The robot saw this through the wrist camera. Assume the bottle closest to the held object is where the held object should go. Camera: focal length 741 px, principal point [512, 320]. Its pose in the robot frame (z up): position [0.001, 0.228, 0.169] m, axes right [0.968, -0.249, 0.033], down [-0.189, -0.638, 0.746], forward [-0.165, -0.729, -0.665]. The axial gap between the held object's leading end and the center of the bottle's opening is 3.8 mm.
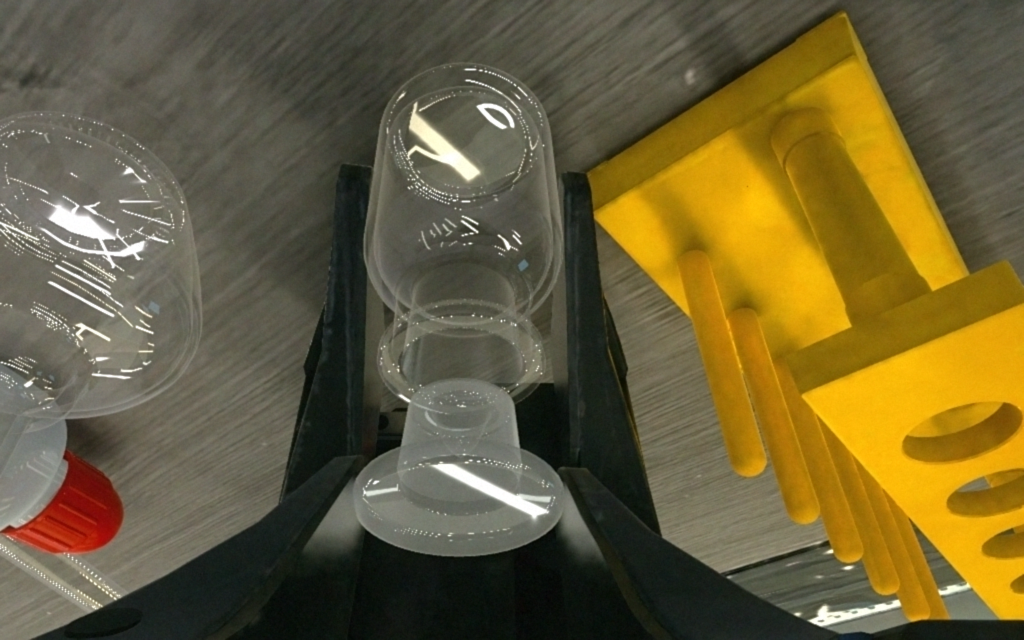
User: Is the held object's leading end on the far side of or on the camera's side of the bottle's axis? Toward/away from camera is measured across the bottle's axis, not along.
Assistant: far side

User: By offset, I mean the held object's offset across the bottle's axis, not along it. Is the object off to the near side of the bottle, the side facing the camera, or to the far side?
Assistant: far

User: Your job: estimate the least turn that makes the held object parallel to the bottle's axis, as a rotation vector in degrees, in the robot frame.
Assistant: [0, 0, 0]

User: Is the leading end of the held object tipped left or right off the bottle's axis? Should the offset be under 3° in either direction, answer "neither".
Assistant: neither

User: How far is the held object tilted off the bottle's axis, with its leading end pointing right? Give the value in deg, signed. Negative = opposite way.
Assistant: 1

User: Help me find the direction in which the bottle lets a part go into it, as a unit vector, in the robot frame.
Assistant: [0.00, 0.00, -1.00]

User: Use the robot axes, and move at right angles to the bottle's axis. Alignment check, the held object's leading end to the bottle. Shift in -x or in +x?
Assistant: +x

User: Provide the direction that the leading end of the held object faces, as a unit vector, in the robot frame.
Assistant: [0.01, 0.00, -1.00]

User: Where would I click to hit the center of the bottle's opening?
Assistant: [462, 369]

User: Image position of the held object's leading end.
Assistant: [461, 410]

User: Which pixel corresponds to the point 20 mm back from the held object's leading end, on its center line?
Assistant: [459, 500]

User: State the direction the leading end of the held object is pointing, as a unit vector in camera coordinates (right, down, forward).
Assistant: [-0.02, -0.74, 0.67]

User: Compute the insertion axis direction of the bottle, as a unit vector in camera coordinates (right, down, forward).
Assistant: [-0.03, -0.75, 0.66]

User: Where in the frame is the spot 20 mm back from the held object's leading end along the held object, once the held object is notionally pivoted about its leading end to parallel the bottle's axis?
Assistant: [460, 500]

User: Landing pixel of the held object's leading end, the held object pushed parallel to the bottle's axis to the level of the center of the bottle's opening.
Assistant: [461, 394]

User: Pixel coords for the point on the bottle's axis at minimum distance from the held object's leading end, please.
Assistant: [461, 385]
